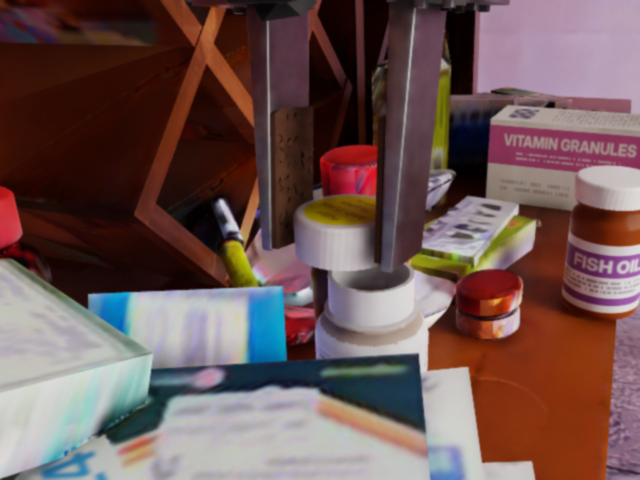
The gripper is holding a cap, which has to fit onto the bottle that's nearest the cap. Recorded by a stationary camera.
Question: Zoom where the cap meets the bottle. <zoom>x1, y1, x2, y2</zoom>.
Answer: <zoom>230, 170, 430, 370</zoom>
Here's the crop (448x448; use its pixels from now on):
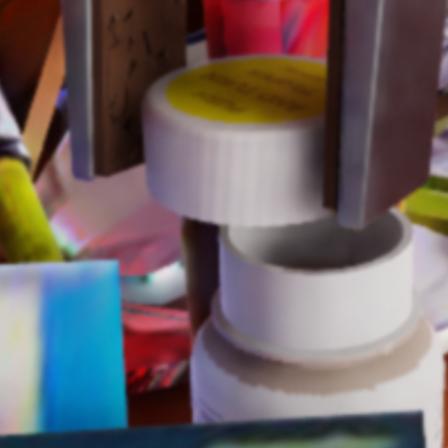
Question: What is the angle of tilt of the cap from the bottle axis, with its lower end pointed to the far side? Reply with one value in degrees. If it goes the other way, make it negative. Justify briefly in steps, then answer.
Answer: If it were straight, the cap would be seen about 66° from end-on
It's seen about 67° from end-on
Its tail end leans 67 - 66 = 1° to the far side, so its lower end points to the near side
So: -1
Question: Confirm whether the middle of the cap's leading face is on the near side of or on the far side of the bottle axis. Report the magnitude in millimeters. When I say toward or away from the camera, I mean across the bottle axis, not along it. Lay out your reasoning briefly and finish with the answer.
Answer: Lower end at (262, 177), bottle at (315, 229)
Gap along the axis ≈ 7.9 mm
Pushed straight on, it lands at (263, 221)
Its miss has a component of 8.5 px to the far side
Scale that way ≈ 2.7 px/mm
Offset = 8.5 / 2.7 = 3.1 mm
So: Far side, 3.1 mm
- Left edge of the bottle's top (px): (218, 230)
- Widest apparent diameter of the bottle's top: 193 px
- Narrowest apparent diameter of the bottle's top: 84 px
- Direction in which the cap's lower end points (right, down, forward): [0.04, 0.92, 0.38]
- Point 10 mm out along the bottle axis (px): (315, 172)
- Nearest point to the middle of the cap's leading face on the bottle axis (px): (315, 184)
